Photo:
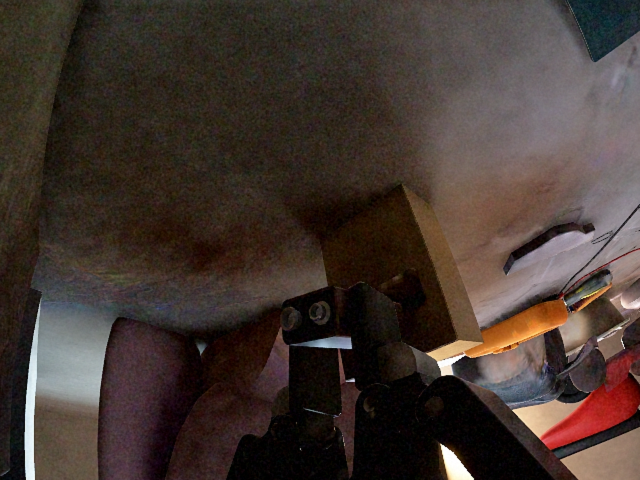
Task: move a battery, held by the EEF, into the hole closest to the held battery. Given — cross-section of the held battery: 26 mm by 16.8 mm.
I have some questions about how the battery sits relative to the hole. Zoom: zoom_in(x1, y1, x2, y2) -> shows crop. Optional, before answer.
zoom_in(250, 230, 500, 480)
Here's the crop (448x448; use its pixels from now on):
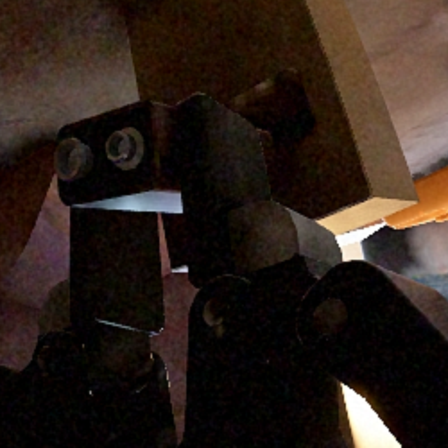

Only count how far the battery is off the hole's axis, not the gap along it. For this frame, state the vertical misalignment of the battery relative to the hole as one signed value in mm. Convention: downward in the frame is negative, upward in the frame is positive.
-14.4 mm

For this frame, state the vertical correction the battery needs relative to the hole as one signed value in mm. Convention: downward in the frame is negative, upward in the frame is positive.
+14.4 mm

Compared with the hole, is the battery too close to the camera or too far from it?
Too far

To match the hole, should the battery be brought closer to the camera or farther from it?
Closer

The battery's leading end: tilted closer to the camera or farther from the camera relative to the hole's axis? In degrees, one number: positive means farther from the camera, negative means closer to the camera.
+4

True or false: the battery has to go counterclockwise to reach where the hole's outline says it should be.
True.

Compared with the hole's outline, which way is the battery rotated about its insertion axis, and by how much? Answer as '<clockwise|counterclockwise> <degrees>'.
clockwise 9

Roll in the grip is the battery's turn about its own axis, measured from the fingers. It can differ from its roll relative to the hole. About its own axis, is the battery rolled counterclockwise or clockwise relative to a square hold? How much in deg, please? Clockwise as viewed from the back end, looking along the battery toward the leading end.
12° clockwise
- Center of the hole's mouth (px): (260, 120)
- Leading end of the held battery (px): (231, 173)
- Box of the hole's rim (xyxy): [210, 63, 317, 174]
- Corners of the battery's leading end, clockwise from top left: (185, 151), (272, 128), (282, 197), (191, 215)
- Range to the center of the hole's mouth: 14.6 cm
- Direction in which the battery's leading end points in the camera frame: [0.67, 0.28, 0.69]
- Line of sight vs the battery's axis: 33°
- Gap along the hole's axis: 2.3 mm
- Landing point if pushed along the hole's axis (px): (236, 174)
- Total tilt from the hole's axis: 4°
